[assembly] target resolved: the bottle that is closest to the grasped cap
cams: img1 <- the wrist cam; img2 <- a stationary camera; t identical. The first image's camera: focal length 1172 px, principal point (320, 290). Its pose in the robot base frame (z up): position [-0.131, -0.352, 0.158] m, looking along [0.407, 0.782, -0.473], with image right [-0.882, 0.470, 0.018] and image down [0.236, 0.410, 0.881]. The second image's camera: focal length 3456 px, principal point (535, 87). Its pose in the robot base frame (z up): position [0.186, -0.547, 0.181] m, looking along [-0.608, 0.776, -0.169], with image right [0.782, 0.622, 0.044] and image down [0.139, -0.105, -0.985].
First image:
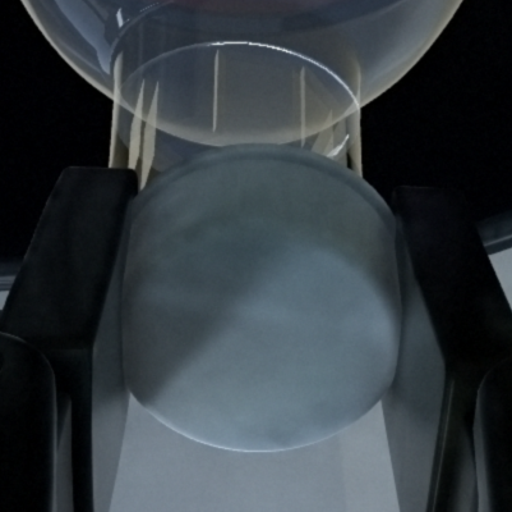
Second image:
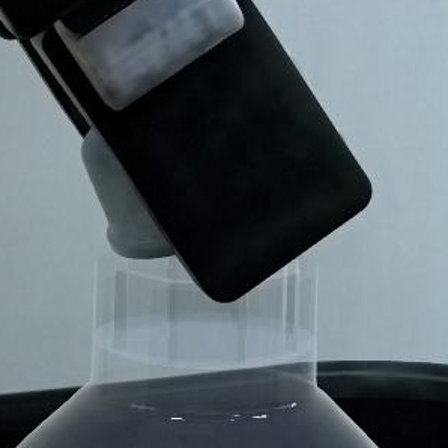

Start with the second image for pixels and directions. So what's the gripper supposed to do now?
Swing the grasped cap's rear end 24.6° right and 7.9° away from the camera, pivoting on its leading end. Shift the grasped cap 2.3 mm left and 3.2 mm towards the camera. Then push it straight on.
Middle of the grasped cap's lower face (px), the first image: (259, 271)
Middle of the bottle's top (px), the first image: (236, 192)
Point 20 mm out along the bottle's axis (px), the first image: (232, 377)
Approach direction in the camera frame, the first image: [-0.02, -0.88, 0.47]
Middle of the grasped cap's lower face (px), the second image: (229, 195)
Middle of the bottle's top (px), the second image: (206, 262)
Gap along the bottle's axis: 7.2 mm
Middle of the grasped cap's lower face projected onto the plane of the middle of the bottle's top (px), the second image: (227, 257)
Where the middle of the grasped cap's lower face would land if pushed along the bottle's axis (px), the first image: (260, 209)
